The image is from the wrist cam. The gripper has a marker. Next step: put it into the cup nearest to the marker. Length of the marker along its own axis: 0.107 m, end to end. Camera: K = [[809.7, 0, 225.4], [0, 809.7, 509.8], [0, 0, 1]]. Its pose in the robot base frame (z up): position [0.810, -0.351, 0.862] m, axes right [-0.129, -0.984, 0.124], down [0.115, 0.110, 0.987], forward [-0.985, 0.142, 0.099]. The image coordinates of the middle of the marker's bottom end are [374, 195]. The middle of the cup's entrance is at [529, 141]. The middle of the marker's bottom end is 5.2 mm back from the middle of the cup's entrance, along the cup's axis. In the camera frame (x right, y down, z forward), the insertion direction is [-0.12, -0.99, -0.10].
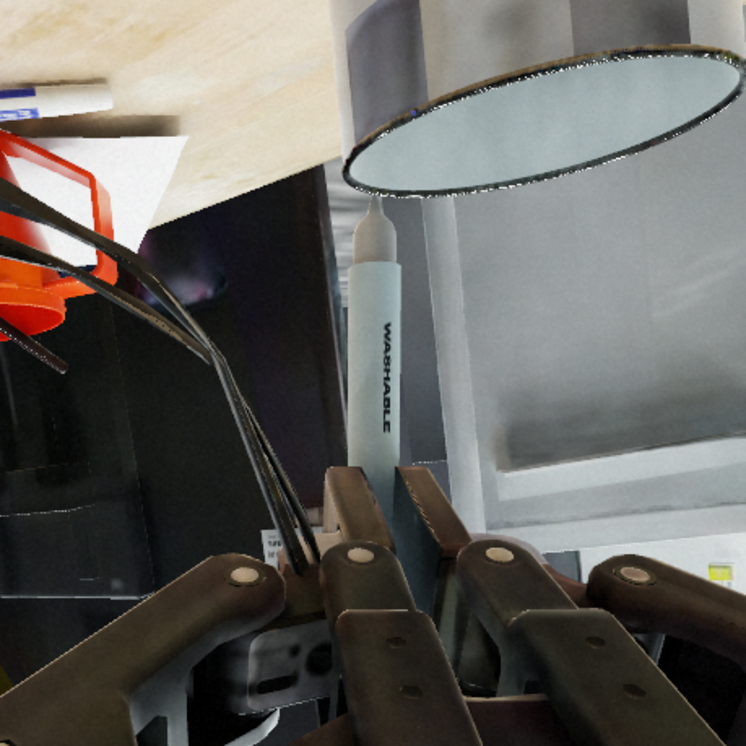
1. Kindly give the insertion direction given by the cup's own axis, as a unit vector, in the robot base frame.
[0.00, 0.00, -1.00]
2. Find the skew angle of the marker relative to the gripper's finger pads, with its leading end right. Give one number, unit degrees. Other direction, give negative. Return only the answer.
-0.2
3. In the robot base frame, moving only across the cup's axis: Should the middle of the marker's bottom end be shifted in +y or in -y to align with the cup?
-y
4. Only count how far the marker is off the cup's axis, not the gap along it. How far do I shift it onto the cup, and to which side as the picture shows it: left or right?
30 mm to the right
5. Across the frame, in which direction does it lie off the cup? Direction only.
left
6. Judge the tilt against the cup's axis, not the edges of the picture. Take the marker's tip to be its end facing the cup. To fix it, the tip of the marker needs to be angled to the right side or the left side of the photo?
It needs to be angled to the left side.
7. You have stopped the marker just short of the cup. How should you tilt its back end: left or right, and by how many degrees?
Right, 5.8°
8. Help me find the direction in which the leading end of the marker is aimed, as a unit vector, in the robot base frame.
[-0.08, -0.12, -0.99]
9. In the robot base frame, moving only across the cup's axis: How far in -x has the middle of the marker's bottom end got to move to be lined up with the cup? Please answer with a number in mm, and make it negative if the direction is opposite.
-1
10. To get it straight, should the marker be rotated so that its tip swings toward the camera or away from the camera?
Toward the camera
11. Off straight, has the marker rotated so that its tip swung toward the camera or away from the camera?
Away from the camera
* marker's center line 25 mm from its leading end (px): [373, 318]
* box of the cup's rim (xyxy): [350, 55, 739, 196]
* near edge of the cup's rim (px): [544, 72]
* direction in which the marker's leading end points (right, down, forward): [0.00, -1.00, -0.04]
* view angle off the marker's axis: 71.0°
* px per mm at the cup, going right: 5.5
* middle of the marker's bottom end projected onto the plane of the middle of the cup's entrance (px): [371, 168]
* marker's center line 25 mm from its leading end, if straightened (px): [387, 318]
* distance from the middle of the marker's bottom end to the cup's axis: 31 mm
